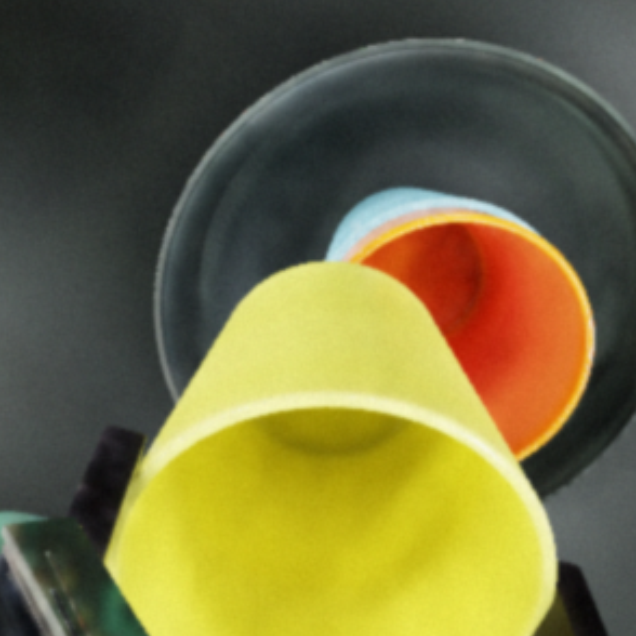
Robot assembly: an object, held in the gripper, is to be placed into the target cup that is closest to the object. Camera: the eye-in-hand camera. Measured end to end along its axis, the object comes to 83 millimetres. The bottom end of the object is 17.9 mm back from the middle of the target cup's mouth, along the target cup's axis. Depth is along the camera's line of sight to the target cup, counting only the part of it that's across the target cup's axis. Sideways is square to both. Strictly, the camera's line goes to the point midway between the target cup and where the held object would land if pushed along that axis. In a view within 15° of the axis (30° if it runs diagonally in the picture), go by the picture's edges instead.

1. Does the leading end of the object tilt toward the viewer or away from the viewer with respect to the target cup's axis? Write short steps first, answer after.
If it were straight, the object would be seen about 21° from end-on
It's seen about 28° from end-on
Its back end leans 28 - 21 = 7° away from the viewer, so its leading end points toward the viewer
Answer: toward
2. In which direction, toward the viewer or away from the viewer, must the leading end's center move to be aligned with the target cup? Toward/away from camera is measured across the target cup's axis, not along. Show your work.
Leading end at [330, 361], target cup at [452, 355]
Gap along the axis ≈ 17.9 mm
Pushed straight in, it lands at [326, 337]
Its miss has a component of 60.9 px toward the viewer
Scale that way ≈ 3.46 px/mm
Offset = 60.9 / 3.46 = 17.6 mm
Answer: away
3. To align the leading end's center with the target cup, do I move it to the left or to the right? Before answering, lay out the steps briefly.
Leading end at [330, 361], target cup at [452, 355]
Gap along the axis ≈ 17.9 mm
Pushed straight in, it lands at [326, 337]
Its miss has a component of 112.0 px to the left
Scale that way ≈ 3.72 px/mm
Offset = 112.0 / 3.72 = 30.1 mm
Answer: right
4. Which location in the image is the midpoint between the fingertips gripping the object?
[333, 510]
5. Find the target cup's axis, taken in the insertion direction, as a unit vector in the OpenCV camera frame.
[-0.05, -0.37, 0.93]
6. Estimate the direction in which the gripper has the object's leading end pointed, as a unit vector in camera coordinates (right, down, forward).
[0.01, -0.49, 0.87]
